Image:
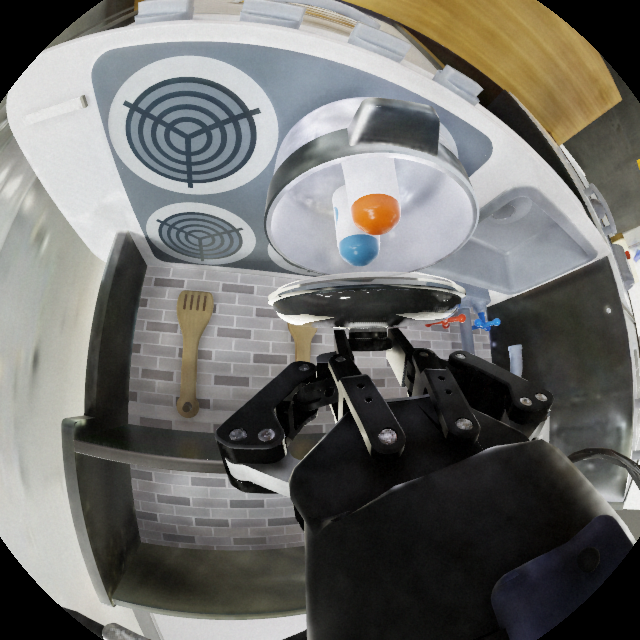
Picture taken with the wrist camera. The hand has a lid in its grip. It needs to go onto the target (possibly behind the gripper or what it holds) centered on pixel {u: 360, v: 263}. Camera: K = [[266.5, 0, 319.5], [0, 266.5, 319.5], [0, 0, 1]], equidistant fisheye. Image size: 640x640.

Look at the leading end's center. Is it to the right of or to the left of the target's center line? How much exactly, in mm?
Right, 3 mm
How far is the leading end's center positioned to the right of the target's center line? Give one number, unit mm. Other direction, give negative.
3
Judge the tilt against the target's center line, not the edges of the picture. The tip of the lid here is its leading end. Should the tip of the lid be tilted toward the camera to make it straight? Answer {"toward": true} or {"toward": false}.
{"toward": false}
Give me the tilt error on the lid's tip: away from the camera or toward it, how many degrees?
Toward the camera, 11.1°
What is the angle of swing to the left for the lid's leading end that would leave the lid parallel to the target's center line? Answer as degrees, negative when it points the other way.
1.5
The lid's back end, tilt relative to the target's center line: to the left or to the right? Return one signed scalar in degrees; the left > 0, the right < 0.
1.5
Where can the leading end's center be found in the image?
[366, 294]
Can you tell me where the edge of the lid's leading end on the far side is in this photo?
[367, 305]
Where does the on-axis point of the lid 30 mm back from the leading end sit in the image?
[368, 342]
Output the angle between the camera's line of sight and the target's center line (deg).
62.5°
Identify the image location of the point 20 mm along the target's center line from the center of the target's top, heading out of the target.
[362, 290]
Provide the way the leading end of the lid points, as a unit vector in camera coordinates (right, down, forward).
[-0.01, -1.00, 0.08]
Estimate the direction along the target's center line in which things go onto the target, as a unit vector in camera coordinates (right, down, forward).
[0.00, -0.96, 0.27]
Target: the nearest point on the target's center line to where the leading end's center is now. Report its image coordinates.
[362, 295]
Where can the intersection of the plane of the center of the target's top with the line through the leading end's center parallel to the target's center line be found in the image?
[364, 261]
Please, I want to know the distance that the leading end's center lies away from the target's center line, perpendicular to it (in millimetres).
3 mm
